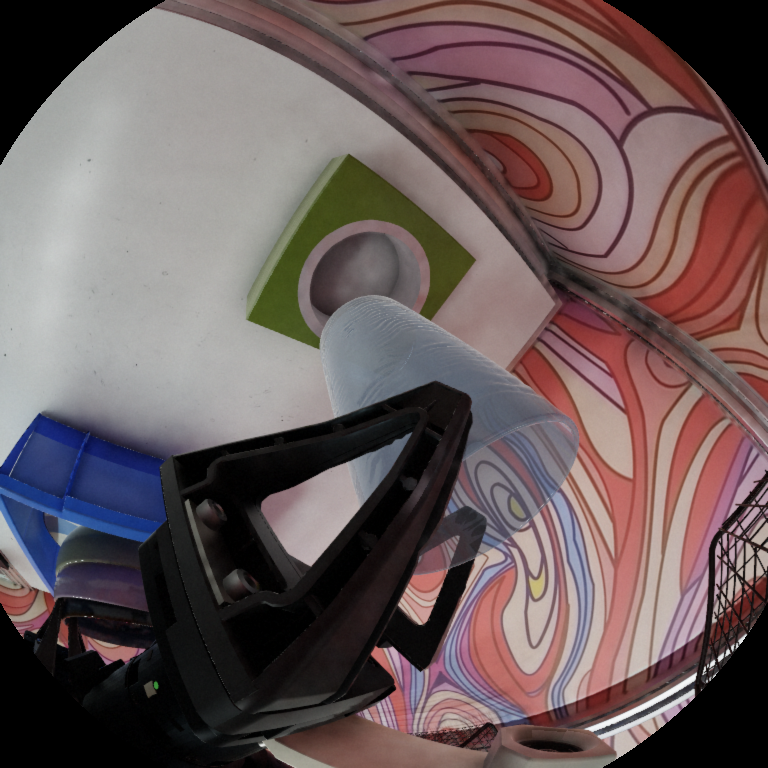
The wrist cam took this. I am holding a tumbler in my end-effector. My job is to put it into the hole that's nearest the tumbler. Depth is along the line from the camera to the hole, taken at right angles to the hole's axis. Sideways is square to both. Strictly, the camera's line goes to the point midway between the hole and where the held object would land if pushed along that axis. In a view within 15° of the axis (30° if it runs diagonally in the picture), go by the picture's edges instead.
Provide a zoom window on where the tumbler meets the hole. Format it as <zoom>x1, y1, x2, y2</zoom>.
<zoom>170, 160, 620, 610</zoom>
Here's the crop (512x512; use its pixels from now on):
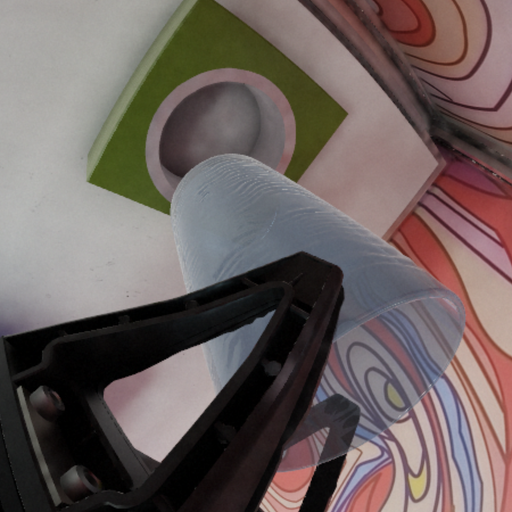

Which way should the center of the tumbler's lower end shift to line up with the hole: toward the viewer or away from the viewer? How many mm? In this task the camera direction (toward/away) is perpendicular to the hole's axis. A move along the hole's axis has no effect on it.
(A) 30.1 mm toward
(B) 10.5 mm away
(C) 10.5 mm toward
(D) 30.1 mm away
A

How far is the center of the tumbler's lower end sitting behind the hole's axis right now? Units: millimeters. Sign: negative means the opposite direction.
30.1

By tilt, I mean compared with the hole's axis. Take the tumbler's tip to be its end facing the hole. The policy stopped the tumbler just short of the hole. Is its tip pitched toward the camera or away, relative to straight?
Its tip is pitched away from the camera.
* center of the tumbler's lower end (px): x=226, y=208
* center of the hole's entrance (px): x=225, y=147
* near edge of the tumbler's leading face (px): x=192, y=167
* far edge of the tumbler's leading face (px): x=255, y=243
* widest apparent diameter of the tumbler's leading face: 113 px
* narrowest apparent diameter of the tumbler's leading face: 98 px
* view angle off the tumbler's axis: 29°
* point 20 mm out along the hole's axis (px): x=238, y=160
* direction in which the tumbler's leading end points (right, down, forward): [-0.33, -0.51, 0.80]
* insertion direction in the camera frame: [-0.37, -0.59, 0.72]
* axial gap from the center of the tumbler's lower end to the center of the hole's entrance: 4.8 mm
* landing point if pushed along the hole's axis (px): x=224, y=204
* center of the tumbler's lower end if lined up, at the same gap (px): x=228, y=149
